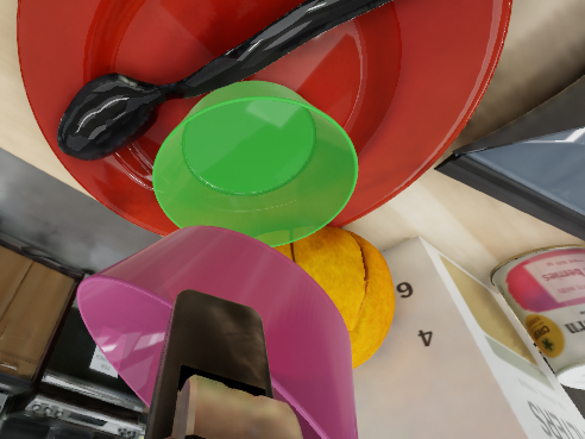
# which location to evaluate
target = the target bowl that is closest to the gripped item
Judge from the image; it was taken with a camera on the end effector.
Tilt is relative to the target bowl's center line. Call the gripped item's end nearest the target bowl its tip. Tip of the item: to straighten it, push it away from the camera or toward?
Toward
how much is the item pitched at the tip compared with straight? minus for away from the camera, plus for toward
-11°
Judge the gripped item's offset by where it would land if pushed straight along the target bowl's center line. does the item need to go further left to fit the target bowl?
no
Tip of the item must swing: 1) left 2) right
1
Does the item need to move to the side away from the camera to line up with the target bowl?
No
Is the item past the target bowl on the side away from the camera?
Yes
